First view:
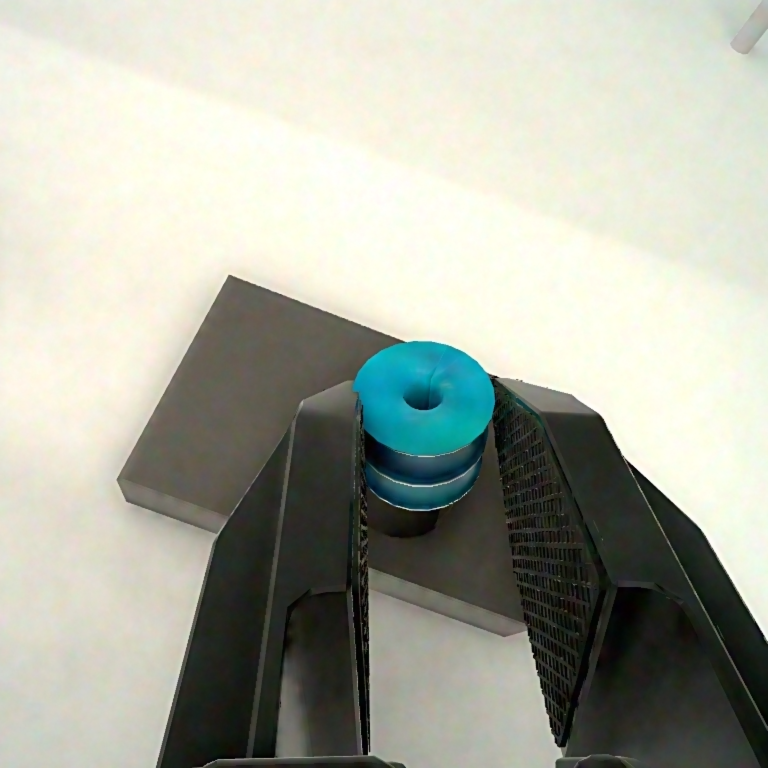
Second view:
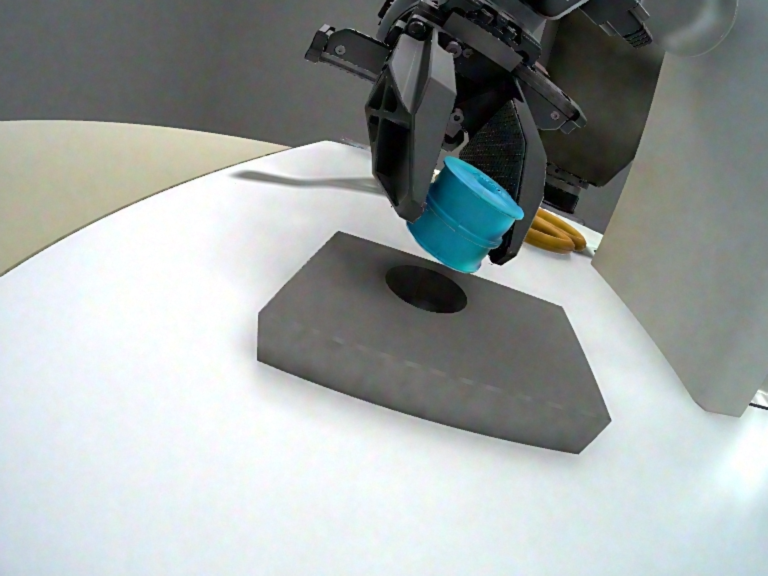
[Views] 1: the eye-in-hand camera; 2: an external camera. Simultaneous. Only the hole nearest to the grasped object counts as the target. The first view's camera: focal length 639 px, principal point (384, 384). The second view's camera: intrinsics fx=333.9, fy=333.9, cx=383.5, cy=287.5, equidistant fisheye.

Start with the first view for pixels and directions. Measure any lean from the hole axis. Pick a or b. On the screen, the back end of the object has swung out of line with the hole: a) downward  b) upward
b

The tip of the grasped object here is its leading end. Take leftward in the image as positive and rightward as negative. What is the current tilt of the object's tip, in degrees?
-13°
